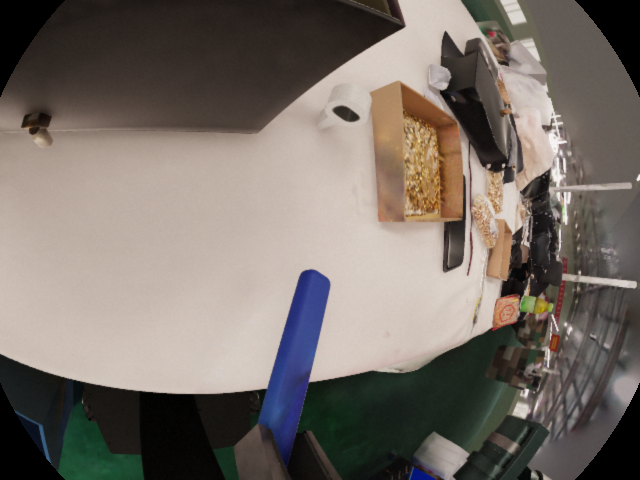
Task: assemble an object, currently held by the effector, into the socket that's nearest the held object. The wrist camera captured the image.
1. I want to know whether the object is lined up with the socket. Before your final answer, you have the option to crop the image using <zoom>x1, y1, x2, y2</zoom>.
<zoom>140, 10, 520, 390</zoom>
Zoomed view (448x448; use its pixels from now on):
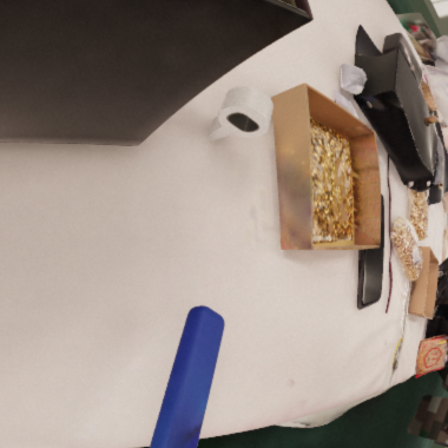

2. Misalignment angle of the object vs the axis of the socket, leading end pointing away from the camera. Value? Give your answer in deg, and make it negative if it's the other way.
29

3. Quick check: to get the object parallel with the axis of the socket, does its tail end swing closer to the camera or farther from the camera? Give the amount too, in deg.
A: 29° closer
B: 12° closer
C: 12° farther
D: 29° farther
D

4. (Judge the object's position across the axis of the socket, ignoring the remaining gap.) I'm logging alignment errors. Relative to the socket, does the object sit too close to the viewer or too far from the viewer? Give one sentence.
It sits too close to the viewer.

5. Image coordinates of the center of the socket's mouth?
(243, 122)

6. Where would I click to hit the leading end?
(208, 310)

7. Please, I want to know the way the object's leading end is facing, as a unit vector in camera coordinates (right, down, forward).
[0.21, -0.79, 0.58]

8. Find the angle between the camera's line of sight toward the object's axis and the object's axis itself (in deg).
62°

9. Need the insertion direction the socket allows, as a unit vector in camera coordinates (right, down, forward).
[0.26, -0.96, 0.12]

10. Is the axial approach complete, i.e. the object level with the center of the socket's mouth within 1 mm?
no

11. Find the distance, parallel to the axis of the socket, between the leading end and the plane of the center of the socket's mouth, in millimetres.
119 mm

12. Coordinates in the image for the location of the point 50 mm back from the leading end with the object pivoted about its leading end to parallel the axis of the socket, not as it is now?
(183, 401)

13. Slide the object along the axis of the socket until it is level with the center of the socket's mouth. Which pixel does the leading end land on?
(258, 120)
